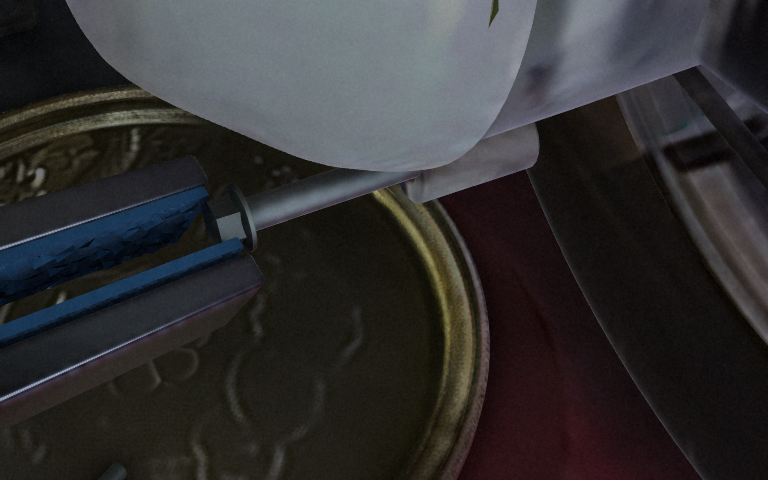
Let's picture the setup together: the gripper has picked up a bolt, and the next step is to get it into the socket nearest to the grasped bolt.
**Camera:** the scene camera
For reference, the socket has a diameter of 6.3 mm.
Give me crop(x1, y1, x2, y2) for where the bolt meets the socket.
crop(290, 40, 540, 290)
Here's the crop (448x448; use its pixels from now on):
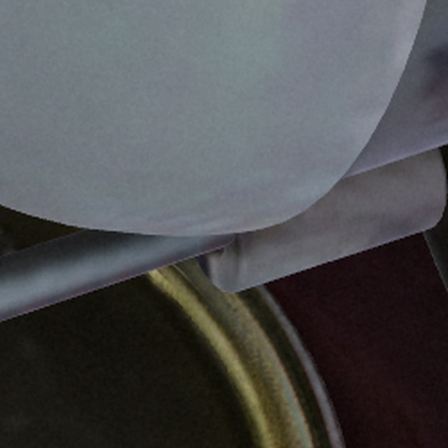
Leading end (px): [225, 215]
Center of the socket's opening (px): [207, 228]
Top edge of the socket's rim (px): [197, 199]
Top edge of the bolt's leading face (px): [216, 187]
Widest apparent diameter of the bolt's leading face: 59 px
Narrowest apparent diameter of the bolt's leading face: 24 px
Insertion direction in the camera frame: [0.89, -0.31, 0.33]
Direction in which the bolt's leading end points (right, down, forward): [0.88, -0.31, 0.36]
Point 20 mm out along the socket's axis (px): [38, 283]
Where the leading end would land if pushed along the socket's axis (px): [241, 209]

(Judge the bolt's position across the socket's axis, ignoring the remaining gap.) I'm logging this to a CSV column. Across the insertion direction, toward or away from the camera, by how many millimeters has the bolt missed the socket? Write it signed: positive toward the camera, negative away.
10.6

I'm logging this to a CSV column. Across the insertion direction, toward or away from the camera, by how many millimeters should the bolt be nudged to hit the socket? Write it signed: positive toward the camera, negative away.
-10.6

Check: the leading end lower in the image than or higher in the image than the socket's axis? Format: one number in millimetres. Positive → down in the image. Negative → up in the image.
-0.7

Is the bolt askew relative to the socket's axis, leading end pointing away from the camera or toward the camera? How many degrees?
2° away

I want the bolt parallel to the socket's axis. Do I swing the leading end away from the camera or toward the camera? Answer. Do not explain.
Toward

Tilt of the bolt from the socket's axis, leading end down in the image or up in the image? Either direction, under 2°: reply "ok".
ok
